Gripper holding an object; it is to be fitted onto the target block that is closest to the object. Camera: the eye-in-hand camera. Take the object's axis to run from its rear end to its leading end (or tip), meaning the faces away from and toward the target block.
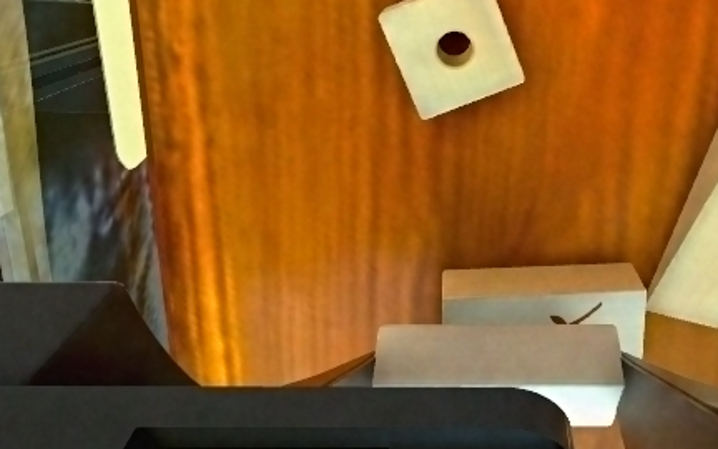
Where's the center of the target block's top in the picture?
(544, 337)
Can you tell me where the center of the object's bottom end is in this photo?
(497, 347)
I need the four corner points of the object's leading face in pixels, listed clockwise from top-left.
(378, 323), (617, 322), (604, 369), (392, 369)
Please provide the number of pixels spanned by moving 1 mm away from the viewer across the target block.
2.8
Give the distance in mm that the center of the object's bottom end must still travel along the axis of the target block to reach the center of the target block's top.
12.3 mm
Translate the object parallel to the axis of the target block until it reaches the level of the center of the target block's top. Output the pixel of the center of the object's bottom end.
(494, 318)
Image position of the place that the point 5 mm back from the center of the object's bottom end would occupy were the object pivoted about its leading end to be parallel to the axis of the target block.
(498, 360)
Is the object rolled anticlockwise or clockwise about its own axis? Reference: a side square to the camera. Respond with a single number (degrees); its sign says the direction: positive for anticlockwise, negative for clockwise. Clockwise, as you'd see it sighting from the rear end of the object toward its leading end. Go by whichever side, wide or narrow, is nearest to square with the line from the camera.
0
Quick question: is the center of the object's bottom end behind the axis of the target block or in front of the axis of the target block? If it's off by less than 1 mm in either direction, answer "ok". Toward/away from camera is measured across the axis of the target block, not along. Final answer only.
in front
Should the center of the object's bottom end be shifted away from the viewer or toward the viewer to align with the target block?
away
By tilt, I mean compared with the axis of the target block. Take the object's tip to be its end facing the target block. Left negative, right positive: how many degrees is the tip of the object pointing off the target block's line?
7°
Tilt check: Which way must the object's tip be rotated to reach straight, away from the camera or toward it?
The tip must be rotated 26° away from the camera.
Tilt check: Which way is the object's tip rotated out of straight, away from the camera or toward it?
The tip is rotated 26° toward the camera.
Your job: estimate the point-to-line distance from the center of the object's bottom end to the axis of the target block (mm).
16.9
